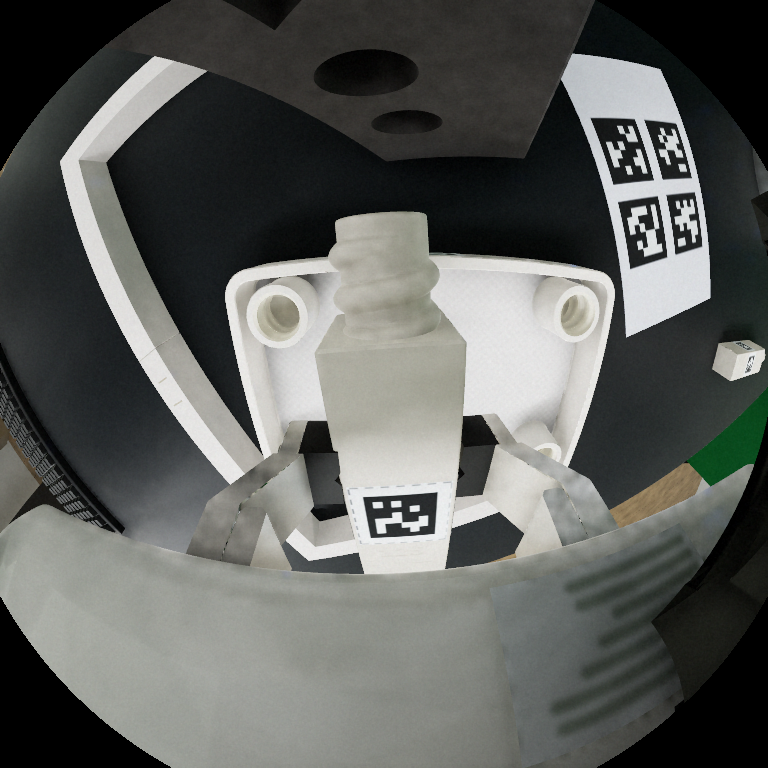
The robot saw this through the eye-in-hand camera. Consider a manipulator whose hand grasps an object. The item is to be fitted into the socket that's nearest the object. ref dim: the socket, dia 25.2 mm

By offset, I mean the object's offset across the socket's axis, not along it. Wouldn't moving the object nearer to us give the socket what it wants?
No
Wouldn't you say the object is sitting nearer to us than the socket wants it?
Yes
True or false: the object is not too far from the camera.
True
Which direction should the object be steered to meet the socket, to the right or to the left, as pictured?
It should be steered to the left.
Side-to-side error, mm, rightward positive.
1.3 mm
